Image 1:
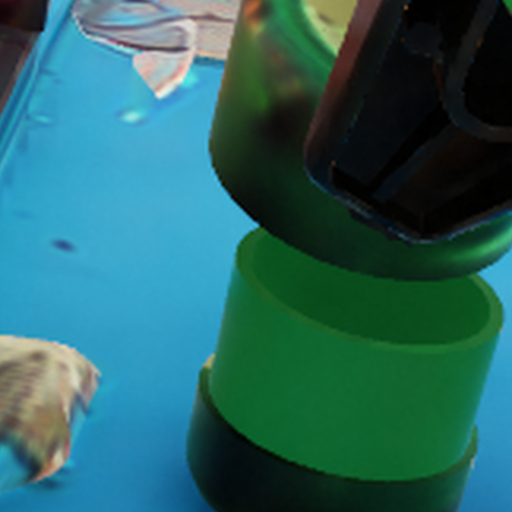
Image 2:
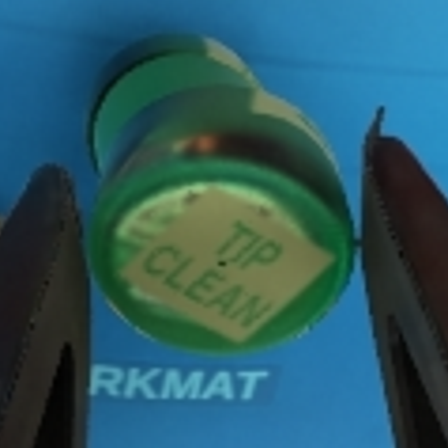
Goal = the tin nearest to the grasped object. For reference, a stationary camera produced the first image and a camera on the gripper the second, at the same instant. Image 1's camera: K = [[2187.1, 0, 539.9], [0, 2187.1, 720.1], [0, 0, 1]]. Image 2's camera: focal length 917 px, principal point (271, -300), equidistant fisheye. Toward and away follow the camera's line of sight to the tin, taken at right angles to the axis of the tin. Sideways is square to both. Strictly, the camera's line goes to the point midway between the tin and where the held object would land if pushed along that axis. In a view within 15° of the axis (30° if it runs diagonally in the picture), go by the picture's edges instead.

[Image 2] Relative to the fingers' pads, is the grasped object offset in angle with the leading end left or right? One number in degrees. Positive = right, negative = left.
0
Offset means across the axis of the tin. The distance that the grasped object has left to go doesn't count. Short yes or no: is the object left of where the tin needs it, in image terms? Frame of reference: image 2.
No
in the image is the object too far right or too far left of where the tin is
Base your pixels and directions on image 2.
too far right
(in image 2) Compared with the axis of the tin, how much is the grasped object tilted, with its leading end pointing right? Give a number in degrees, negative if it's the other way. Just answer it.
11
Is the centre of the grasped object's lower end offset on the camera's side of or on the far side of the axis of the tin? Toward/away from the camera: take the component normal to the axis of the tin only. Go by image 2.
camera's side
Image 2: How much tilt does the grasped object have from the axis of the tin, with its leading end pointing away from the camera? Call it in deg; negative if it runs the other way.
4
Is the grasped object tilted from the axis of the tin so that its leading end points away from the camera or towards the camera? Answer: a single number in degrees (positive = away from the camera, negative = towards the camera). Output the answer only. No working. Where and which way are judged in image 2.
4
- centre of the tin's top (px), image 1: (371, 283)
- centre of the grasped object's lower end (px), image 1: (368, 176)
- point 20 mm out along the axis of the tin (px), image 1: (421, 84)
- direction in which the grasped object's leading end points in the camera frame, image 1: [-0.30, 0.64, 0.71]
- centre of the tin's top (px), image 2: (199, 175)
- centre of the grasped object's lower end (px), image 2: (220, 192)
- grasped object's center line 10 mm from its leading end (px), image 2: (221, 231)
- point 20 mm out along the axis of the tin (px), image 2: (232, 248)
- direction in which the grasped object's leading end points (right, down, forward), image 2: [-0.06, 0.04, 1.00]
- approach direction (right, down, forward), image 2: [-0.26, 0.04, 0.96]
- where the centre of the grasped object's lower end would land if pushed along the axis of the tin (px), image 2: (204, 158)
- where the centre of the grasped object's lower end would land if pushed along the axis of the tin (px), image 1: (344, 275)
